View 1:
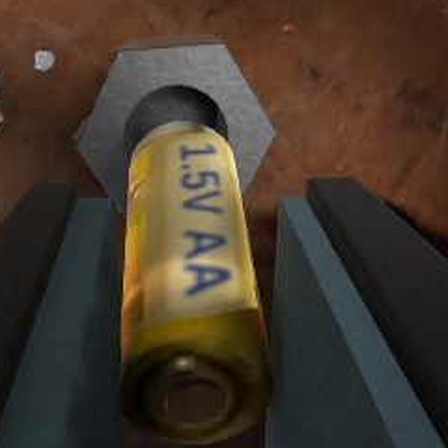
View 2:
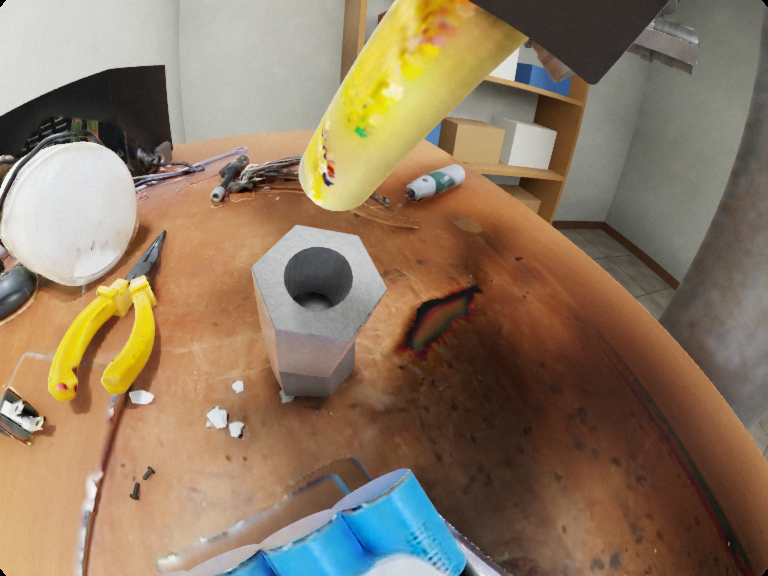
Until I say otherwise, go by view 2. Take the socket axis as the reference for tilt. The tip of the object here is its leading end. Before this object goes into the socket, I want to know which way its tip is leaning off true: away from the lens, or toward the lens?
Away from the lens
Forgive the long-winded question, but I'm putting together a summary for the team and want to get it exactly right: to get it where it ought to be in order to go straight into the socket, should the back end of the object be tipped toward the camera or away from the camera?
Away
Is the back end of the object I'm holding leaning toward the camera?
Yes.
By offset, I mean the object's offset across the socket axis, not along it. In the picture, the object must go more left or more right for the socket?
More right
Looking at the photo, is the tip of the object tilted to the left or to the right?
To the left.
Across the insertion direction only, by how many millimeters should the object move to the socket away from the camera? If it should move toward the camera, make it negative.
-0.9 mm
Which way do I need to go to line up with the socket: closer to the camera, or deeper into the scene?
Closer to the camera.
